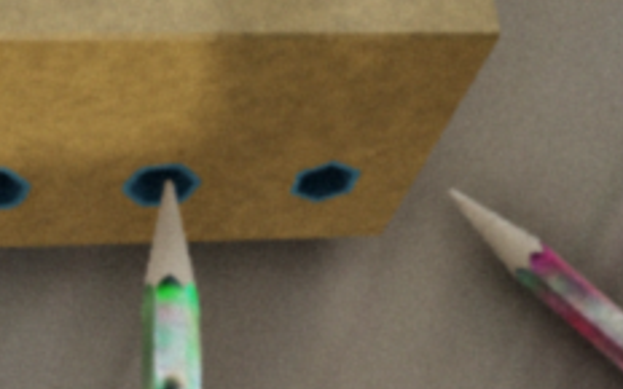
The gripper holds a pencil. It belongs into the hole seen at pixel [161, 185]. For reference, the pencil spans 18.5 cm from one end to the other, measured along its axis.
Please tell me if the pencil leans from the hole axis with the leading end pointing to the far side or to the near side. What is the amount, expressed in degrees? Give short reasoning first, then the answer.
If it were straight, the pencil would be seen about 58° from end-on
It's seen about 50° from end-on
Its tail end leans 58 - 50 = 8° to the near side, so its leading end points to the far side
Final answer: far side, 8°
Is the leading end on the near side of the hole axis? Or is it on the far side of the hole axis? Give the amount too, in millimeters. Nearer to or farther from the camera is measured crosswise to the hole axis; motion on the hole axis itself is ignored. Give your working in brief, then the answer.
Leading end at (168, 182), hole at (161, 185)
Gap along the axis ≈ 5.3 mm
Pushed straight in, it lands at (164, 149)
Its miss has a component of 35.8 px to the near side
Scale that way ≈ 3.87 px/mm
Offset = 35.8 / 3.87 = 9.3 mm
Final answer: near side, 9.3 mm
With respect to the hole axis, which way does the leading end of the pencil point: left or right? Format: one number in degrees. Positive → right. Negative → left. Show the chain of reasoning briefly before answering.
Leading end at (168, 182)
30 mm back along its center line: (170, 368)
If it were straight, that would be at (192, 382)
The difference has a component of 19.3 px left
At about 7.65 px/mm, that's 19.3 / 7.65 = 2.5 mm
Its tail end leans asin(2.5 / 30) = 5° that way, so its leading end points right
Final answer: 5
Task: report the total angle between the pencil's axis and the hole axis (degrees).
10°
